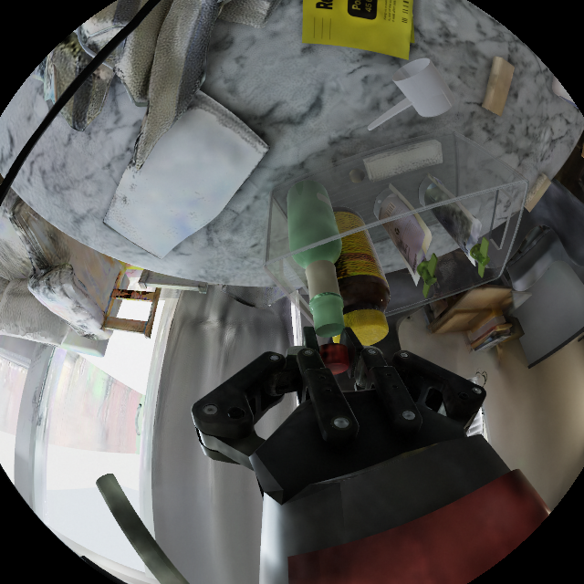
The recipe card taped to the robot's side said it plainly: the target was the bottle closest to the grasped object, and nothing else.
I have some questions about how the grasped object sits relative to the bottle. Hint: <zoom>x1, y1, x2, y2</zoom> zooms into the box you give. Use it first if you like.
<zoom>270, 300, 370, 400</zoom>
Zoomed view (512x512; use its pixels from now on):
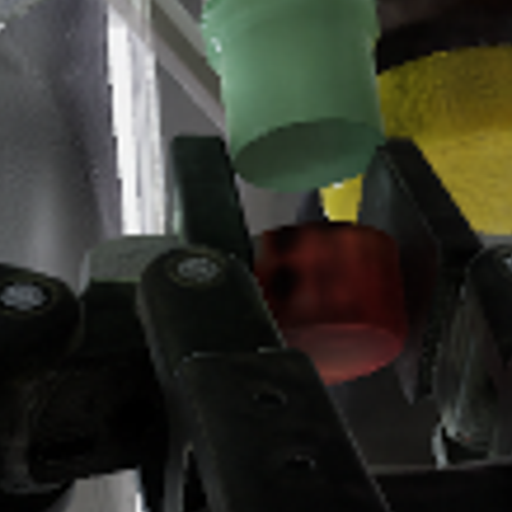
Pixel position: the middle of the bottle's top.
(310, 158)
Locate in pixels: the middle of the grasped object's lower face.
(306, 262)
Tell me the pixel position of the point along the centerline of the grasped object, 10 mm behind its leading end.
(314, 332)
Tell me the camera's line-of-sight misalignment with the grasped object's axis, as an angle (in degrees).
64°
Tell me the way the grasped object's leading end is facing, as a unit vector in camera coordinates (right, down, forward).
[-0.02, -0.76, 0.65]
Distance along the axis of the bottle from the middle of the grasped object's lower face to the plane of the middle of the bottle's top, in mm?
16.5 mm
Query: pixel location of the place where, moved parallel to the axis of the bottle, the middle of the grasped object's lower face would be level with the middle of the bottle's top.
(292, 150)
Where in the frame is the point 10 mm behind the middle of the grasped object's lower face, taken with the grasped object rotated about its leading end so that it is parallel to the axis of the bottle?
(315, 334)
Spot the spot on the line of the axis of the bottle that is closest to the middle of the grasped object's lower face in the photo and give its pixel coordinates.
(325, 268)
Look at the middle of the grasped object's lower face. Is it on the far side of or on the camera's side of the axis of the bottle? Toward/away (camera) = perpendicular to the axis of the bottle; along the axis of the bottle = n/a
camera's side
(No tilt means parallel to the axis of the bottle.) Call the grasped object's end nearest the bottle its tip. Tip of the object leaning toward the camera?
No
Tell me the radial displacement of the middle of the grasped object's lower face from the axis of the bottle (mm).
3.9 mm
